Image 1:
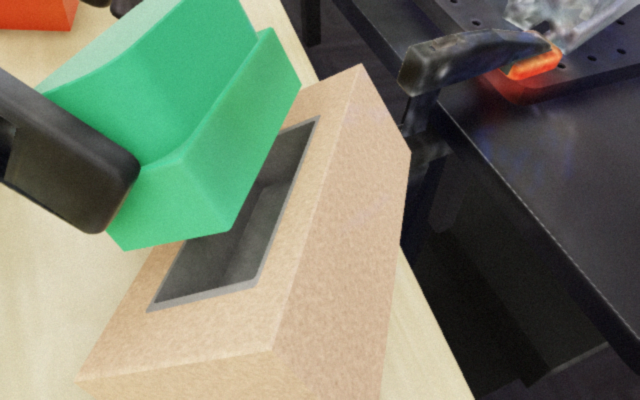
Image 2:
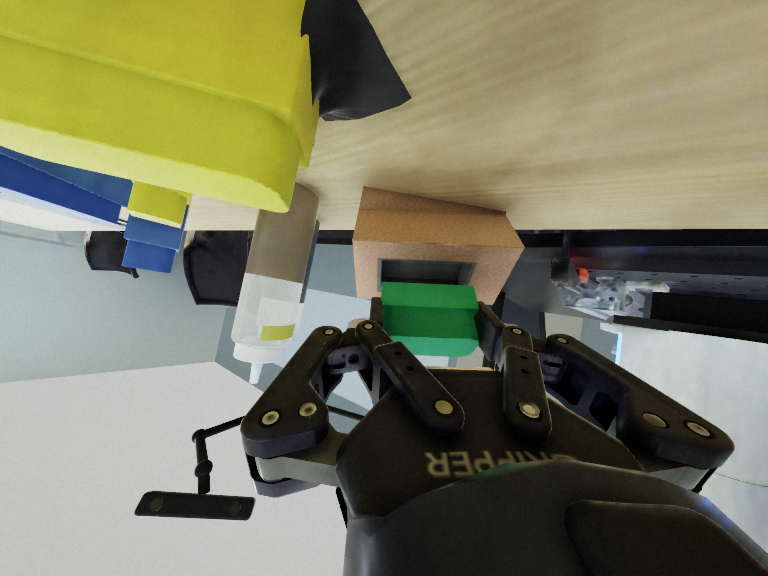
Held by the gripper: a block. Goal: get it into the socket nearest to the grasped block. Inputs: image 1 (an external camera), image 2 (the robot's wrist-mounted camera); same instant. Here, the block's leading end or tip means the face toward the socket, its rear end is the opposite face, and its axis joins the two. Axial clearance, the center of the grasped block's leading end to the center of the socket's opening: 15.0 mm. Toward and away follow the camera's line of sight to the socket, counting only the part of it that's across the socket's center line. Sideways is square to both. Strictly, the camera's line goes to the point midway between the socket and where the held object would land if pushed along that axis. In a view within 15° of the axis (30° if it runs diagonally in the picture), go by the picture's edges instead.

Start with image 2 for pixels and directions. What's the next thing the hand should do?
Tilt the block's rear end 6° toward the viewer, pivoting on its leading end. Move the block 0.9 mm to the right and 4.2 mm toward the viewer. Then push it straight in.

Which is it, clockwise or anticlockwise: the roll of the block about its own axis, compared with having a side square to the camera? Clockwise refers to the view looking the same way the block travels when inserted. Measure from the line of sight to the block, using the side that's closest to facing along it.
Clockwise
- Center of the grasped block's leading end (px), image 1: [222, 157]
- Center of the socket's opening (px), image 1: [243, 202]
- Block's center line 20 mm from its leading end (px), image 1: [180, 93]
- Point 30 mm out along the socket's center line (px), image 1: [174, 118]
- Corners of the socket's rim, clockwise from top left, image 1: [235, 152], [316, 119], [254, 278], [152, 304]
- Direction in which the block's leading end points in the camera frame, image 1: [0.41, 0.74, 0.53]
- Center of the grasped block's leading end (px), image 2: [424, 297]
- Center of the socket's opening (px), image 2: [423, 278]
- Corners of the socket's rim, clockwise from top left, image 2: [381, 259], [472, 263], [460, 294], [380, 291]
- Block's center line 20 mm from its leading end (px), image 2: [426, 321]
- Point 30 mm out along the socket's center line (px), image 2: [426, 309]
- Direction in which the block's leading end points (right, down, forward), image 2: [0.03, -0.79, 0.61]
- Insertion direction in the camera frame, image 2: [0.04, -0.73, 0.69]
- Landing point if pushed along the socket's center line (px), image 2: [422, 282]
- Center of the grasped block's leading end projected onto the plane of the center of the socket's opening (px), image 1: [254, 197]

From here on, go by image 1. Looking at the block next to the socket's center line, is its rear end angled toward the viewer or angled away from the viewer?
Toward

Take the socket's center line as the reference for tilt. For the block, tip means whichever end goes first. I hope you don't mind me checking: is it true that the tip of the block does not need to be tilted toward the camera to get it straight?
No
